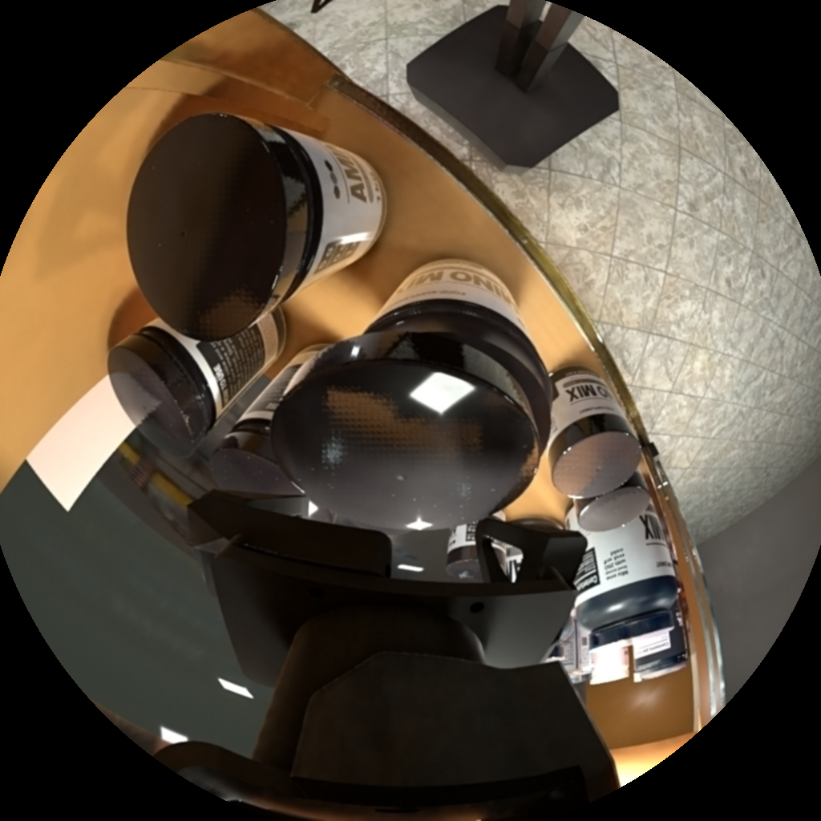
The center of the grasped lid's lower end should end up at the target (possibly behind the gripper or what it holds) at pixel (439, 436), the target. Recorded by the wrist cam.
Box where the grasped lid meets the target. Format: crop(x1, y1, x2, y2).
crop(180, 180, 650, 650)
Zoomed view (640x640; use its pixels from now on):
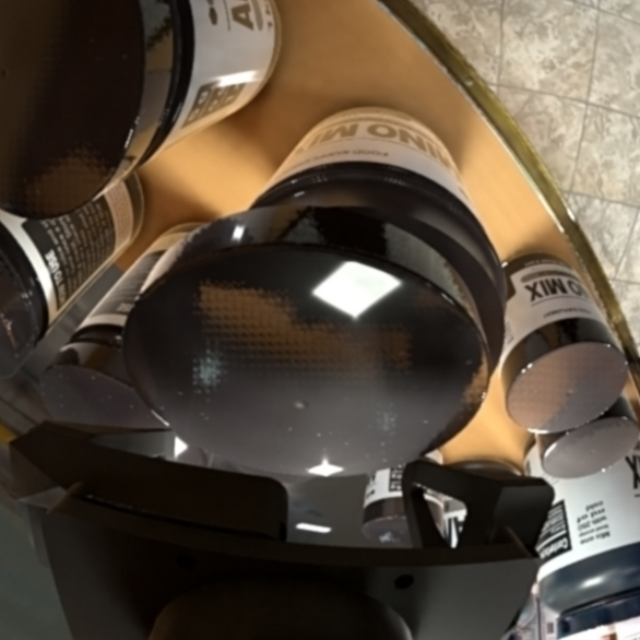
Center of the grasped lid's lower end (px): (306, 359)
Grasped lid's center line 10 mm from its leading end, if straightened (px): (300, 379)
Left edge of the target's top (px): (207, 319)
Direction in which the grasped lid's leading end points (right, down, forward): [0.07, -0.69, 0.72]
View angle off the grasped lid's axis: 50.5°
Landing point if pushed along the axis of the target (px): (310, 340)
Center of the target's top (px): (352, 348)
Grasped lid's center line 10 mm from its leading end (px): (303, 381)
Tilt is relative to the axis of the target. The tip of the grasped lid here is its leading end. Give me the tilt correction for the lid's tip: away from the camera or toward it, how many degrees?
Away from the camera, 4.8°
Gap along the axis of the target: 10.2 mm
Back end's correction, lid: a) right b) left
b
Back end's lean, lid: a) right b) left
a
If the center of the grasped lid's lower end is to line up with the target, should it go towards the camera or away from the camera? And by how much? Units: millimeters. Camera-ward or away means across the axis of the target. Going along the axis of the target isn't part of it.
0.1 mm away
